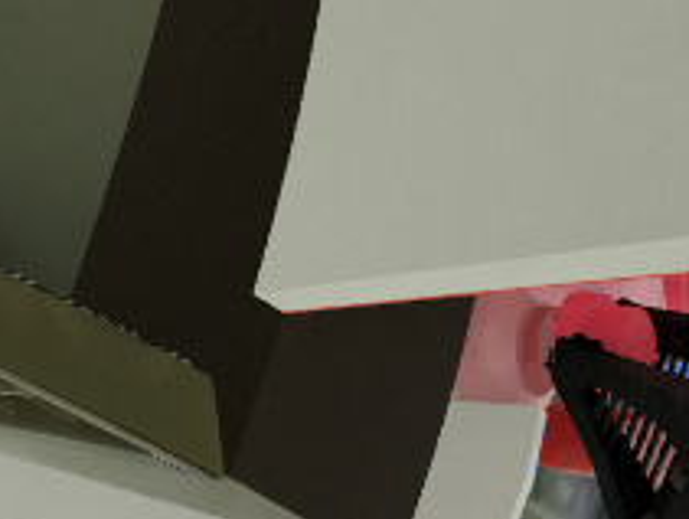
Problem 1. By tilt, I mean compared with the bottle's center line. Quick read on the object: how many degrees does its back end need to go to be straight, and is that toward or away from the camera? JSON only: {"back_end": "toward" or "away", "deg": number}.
{"back_end": "away", "deg": 4}

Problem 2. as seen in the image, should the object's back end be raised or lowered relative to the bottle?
it should be raised.
